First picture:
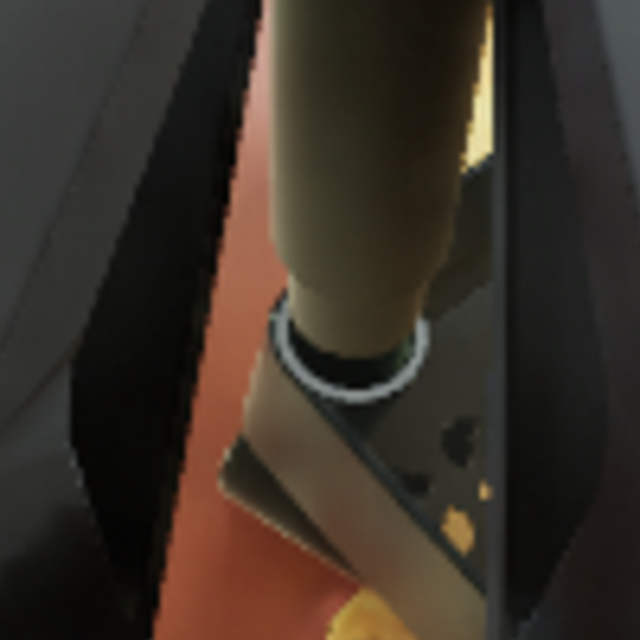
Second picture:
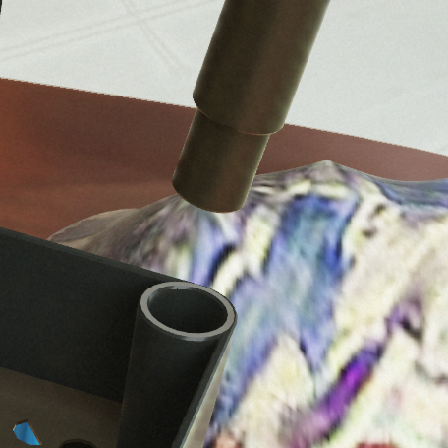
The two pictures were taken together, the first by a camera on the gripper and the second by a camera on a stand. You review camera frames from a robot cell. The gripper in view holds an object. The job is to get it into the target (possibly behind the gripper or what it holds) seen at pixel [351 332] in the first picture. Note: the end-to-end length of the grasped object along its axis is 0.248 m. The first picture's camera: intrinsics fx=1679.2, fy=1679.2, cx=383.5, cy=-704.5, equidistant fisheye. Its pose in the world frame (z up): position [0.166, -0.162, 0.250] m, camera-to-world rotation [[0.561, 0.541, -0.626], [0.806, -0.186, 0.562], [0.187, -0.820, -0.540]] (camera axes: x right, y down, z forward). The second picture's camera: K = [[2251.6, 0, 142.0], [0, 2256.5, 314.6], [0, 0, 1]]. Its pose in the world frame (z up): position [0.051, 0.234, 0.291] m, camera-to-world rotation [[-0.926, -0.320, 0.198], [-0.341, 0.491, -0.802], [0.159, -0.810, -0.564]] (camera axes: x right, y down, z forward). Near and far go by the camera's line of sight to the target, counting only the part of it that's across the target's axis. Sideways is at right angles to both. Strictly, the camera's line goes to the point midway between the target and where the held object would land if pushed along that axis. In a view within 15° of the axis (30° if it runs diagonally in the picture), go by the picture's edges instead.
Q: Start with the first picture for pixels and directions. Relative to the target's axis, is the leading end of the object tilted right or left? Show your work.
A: Leading end at [355, 301]
50 mm back along its center line: [377, 45]
If it were straight, that would be at [467, 68]
The difference has a component of 91.2 px left
At about 12.72 px/mm, that's 91.2 / 12.72 = 7.2 mm
Its top leans asin(7.2 / 50) = 8° that way, so its leading end points right
Answer: Right
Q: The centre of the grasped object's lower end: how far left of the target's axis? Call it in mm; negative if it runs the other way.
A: 1.2
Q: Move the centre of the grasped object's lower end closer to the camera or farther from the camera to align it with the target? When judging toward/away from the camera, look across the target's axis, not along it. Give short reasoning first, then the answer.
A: The first picture: leading end at [355, 301], target at [351, 332]
The second picture: leading end at [207, 193], target at [187, 309]
Let g be the gap along the axis, d the offset away from the first picture's camera, and s the offset to the right in the first picture
s ≈ -1.2 mm
In the first picture it looks 3.2 mm out along the axis: 0.39 g + 0.92 d + 0.01 s = 3.2
In the second picture it looks 20.7 mm out along the axis: 0.83 g - 0.53 d - 0.19 s = 20.7
Solving: g = 21.2 mm, d = -5.5 mm
Answer: Farther
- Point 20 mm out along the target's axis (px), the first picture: [385, 267]
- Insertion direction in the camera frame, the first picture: [-0.19, 0.82, 0.54]
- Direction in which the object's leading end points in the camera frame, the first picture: [-0.05, 0.85, 0.52]
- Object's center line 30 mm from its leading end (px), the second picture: [261, 45]
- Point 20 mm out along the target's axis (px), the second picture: [206, 216]
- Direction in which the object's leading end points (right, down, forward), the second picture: [-0.29, 0.81, 0.50]
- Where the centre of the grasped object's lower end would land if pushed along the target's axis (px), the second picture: [186, 291]
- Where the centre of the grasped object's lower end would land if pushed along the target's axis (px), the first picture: [322, 367]
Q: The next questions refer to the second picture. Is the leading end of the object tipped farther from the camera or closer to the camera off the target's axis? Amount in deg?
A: Closer, 4°
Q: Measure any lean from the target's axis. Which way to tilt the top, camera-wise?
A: Toward the camera.
